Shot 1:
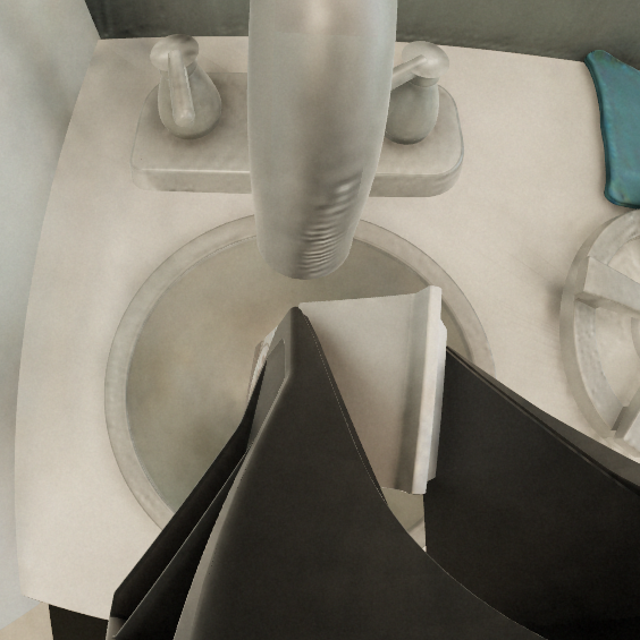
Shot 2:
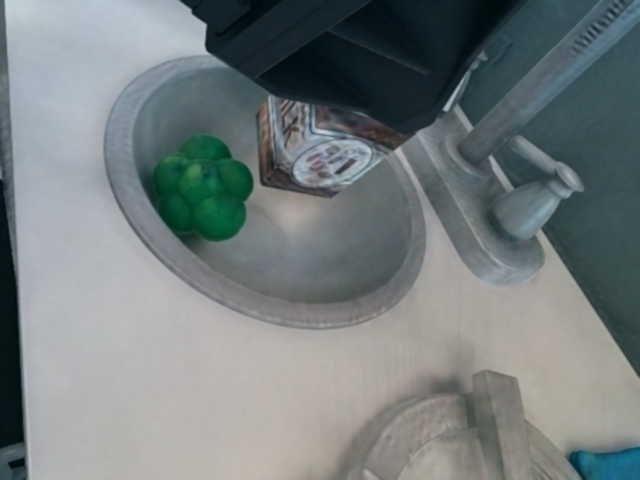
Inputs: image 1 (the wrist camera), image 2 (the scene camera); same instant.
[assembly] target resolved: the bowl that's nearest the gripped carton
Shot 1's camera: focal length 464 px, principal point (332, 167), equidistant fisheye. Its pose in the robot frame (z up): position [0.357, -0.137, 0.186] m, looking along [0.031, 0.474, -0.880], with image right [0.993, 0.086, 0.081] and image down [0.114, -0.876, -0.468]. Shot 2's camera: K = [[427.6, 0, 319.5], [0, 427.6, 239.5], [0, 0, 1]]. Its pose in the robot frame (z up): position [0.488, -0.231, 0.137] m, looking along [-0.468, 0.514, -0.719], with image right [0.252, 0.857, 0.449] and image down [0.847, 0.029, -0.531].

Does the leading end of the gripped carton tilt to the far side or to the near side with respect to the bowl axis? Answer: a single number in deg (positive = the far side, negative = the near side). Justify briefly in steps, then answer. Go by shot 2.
Leading end at (294, 156)
30 mm back along its center line: (330, 120)
If it were straight, that would be at (324, 107)
The difference has a component of 5.4 px to the near side
At about 1.33 px/mm, that's 5.4 / 1.33 = 4.1 mm
Its tail end leans asin(4.1 / 30) = 8° that way, so its leading end points to the far side
So: 8
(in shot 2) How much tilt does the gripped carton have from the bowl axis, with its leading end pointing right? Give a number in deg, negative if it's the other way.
-9
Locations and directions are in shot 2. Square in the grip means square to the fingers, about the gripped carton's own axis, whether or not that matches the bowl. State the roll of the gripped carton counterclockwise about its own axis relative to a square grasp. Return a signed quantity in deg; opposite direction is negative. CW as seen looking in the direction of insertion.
3
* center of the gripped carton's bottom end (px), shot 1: (298, 401)
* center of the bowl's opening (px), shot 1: (302, 399)
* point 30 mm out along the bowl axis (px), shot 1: (304, 400)
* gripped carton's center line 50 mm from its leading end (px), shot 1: (339, 398)
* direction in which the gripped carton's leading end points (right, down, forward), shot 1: [-0.29, 0.48, 0.83]
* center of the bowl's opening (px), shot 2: (291, 168)
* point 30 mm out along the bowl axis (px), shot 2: (319, 122)
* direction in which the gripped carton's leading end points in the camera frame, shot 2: [-0.53, 0.34, 0.77]
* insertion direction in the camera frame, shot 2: [-0.45, 0.53, 0.72]
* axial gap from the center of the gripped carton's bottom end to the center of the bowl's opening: 6.7 mm
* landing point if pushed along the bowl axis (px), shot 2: (289, 165)
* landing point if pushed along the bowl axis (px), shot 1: (298, 400)
